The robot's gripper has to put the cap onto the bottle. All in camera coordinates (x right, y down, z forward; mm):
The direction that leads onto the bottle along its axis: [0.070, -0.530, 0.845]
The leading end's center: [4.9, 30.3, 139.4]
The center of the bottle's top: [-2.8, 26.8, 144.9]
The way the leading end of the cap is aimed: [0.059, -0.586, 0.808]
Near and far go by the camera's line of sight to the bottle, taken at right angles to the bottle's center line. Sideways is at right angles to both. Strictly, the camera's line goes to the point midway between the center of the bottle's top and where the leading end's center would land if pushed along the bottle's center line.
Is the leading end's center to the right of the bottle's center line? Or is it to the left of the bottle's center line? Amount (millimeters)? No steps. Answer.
right, 8.1 mm
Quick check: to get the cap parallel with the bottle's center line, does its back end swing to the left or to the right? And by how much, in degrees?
left, 1°
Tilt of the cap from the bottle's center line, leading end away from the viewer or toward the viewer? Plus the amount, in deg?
toward, 4°
